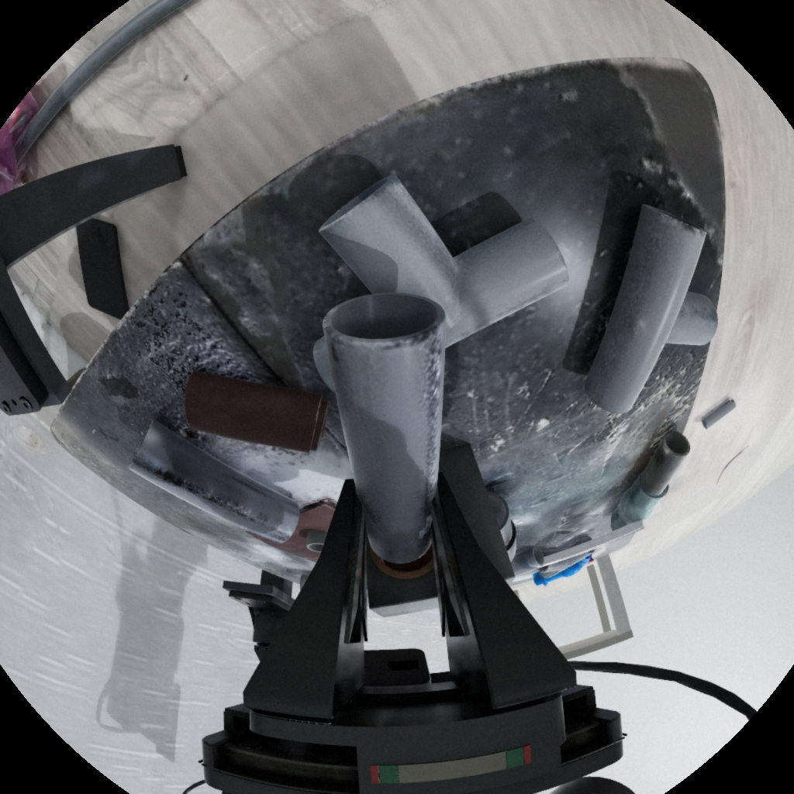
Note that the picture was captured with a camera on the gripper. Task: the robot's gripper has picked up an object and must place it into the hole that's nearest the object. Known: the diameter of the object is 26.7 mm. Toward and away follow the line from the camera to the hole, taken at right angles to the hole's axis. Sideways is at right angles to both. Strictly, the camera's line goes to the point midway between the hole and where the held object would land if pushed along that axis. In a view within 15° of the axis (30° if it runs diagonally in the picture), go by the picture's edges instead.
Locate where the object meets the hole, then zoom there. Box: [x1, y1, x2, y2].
[170, 350, 500, 680]
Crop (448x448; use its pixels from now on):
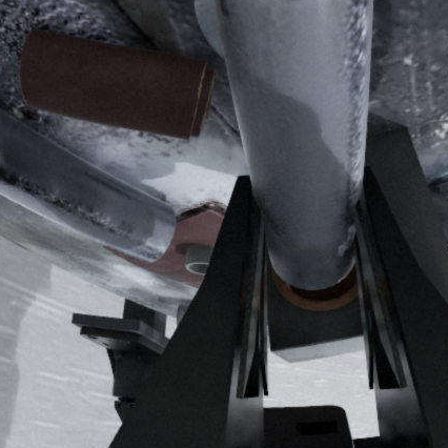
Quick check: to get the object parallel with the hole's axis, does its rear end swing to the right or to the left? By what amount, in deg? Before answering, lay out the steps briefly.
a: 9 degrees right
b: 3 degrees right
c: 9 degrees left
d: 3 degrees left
Leading end at (313, 251)
50 mm back along its center line: (305, 147)
If it were straight, that would be at (274, 167)
The difference has a component of 35.8 px to the right
At about 4.53 px/mm, that's 35.8 / 4.53 = 7.9 mm
Its rear end leans asin(7.9 / 50) = 9° that way, so its leading end points to the left
=> c
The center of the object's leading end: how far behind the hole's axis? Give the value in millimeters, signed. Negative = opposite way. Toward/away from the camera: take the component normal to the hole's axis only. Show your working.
Leading end at (313, 251), hole at (321, 262)
Gap along the axis ≈ 15.4 mm
Pushed straight in, it lands at (320, 267)
Its miss has a component of 4.5 px toward the viewer
Scale that way ≈ 2.67 px/mm
Offset = 4.5 / 2.67 = 1.7 mm
=> -1.7
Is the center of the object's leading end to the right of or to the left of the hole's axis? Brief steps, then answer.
Leading end at (313, 251), hole at (321, 262)
Gap along the axis ≈ 15.4 mm
Pushed straight in, it lands at (320, 267)
Its miss has a component of 2.9 px to the left
Scale that way ≈ 2.95 px/mm
Offset = 2.9 / 2.95 = 1.0 mm
=> Left
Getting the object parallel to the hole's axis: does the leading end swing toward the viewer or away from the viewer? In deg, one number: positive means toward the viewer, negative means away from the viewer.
-3
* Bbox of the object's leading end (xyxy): [269, 215, 356, 290]
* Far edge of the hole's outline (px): (306, 229)
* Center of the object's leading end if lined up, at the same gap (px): (314, 245)
